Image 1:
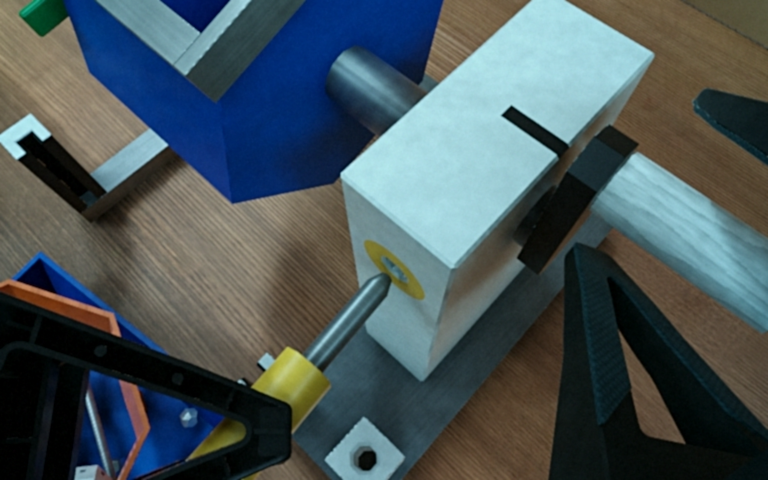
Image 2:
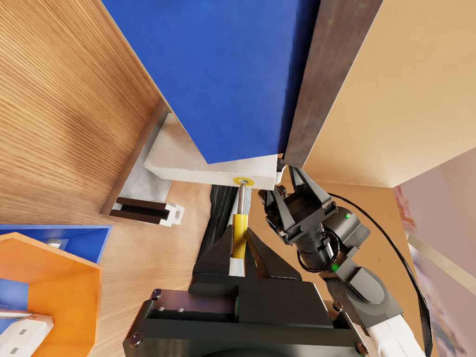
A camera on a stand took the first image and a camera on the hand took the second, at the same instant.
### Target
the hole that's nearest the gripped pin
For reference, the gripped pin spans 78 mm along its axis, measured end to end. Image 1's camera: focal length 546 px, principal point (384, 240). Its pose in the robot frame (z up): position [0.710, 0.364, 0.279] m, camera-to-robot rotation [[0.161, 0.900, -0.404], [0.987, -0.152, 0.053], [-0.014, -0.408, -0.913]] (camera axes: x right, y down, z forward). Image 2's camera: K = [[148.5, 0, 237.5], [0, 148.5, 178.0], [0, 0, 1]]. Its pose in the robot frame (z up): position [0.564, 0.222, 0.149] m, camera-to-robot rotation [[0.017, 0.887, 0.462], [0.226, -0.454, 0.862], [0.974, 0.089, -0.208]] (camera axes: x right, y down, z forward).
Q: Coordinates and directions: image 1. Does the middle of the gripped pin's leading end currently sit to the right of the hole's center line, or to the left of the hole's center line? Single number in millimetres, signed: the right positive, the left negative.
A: 0

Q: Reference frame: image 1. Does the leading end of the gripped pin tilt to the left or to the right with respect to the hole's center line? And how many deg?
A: 2.9° left

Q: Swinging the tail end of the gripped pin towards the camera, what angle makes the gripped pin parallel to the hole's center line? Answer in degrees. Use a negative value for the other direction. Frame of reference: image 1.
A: -4.6
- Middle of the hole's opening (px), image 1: (393, 269)
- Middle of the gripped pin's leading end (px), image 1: (387, 276)
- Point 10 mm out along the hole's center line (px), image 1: (372, 292)
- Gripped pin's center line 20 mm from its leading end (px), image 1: (346, 324)
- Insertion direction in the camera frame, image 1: [0.67, -0.68, 0.29]
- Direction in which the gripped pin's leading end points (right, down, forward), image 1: [0.62, -0.69, 0.37]
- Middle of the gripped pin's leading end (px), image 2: (243, 183)
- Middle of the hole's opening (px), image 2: (243, 181)
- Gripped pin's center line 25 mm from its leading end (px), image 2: (241, 204)
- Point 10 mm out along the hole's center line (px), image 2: (242, 189)
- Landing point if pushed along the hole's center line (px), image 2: (243, 181)
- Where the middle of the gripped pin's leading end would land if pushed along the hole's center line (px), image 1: (393, 269)
